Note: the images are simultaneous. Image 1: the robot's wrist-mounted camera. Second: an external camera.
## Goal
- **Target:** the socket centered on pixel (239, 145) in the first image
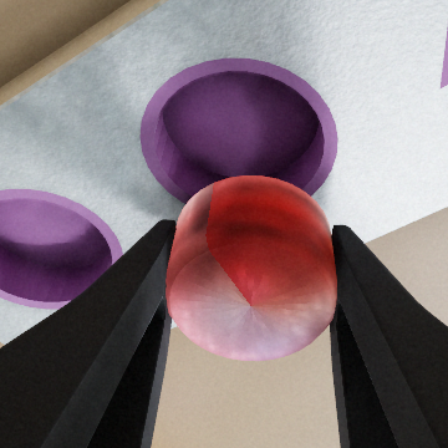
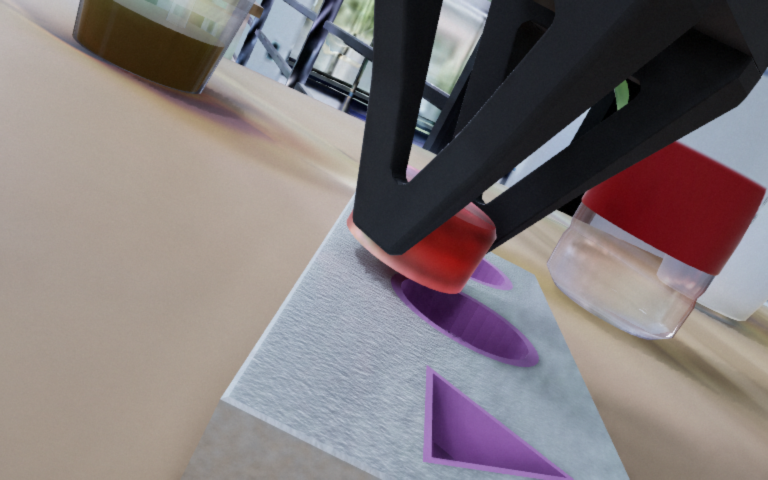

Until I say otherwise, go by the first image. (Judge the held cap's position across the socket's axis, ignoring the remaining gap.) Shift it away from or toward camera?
Toward

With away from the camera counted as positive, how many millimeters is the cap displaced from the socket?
20.5 mm

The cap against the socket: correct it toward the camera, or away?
toward the camera

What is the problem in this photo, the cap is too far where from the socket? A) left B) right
B

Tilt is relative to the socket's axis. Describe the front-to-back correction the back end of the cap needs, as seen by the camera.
Leaning away from the camera

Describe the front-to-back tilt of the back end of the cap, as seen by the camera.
Leaning toward the camera

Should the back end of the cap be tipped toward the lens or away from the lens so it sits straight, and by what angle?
Away from the lens, 4°
